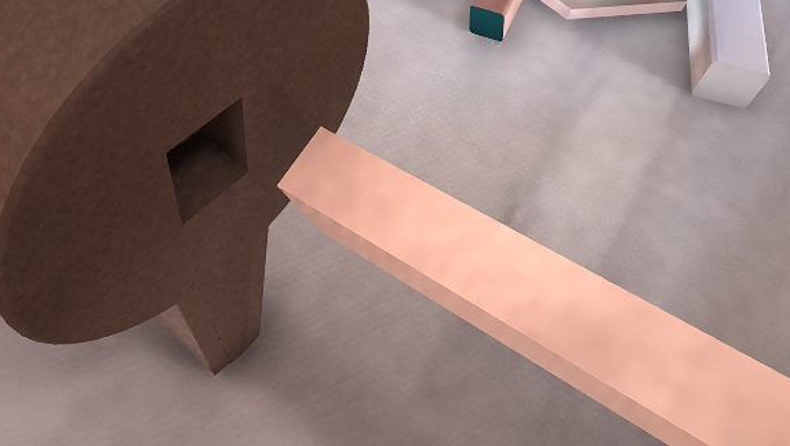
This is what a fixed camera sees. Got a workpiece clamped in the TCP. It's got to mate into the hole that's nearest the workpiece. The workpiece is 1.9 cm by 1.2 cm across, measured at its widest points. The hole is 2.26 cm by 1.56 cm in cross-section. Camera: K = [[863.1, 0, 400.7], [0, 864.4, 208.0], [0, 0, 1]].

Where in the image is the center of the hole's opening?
[210, 163]
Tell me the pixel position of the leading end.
[321, 181]
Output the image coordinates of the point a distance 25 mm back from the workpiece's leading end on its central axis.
[437, 248]
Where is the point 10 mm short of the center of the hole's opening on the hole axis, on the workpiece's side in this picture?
[252, 200]
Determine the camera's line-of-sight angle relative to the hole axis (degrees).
63
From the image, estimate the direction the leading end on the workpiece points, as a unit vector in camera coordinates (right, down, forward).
[-0.77, -0.44, 0.46]
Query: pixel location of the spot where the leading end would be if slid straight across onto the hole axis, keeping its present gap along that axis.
[274, 219]
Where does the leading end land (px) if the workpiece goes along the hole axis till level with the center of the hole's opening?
[258, 128]
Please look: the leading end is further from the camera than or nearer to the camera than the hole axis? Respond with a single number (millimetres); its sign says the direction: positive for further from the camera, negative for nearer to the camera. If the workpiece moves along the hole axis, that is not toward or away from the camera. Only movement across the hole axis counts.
4.7
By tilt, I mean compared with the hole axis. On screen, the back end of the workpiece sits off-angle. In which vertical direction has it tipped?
Up
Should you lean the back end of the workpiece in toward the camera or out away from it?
away
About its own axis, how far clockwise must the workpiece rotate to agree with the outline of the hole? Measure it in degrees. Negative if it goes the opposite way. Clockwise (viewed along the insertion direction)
19
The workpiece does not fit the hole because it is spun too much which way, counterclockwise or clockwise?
counterclockwise
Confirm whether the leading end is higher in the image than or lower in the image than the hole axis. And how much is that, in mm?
9.9 mm higher
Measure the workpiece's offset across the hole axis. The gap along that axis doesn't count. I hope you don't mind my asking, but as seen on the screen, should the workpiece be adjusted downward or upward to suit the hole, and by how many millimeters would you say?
Downward, 9.9 mm
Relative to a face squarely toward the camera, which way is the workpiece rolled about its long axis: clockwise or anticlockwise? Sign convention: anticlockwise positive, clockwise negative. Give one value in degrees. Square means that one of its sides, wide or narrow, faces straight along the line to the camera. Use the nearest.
-11
